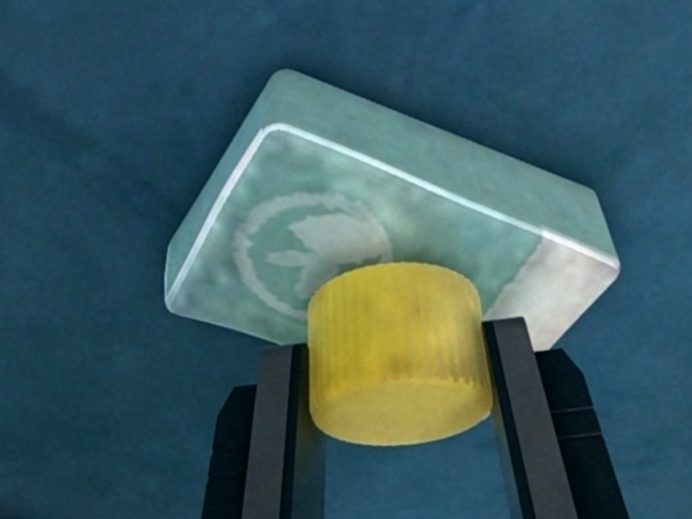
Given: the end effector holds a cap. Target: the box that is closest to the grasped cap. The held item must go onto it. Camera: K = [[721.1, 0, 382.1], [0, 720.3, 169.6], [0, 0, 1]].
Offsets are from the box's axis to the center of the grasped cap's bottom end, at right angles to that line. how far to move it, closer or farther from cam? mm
farther, 4 mm
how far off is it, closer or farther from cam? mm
closer, 4 mm
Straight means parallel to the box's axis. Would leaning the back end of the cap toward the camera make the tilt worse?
No
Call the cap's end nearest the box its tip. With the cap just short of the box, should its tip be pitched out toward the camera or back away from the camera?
Back away from the camera
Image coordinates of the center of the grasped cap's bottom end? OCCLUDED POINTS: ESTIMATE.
[393, 305]
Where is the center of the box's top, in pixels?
[392, 297]
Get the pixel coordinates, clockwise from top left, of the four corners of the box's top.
[266, 117], [627, 273], [482, 426], [160, 321]
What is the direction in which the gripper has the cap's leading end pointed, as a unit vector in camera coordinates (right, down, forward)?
[-0.06, -0.78, 0.62]
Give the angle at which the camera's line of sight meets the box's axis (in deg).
44 deg
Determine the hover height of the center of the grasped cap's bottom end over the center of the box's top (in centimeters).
0.6 cm
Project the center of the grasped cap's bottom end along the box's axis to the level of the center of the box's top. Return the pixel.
[391, 281]
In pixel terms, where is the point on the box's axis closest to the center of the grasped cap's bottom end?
[394, 322]
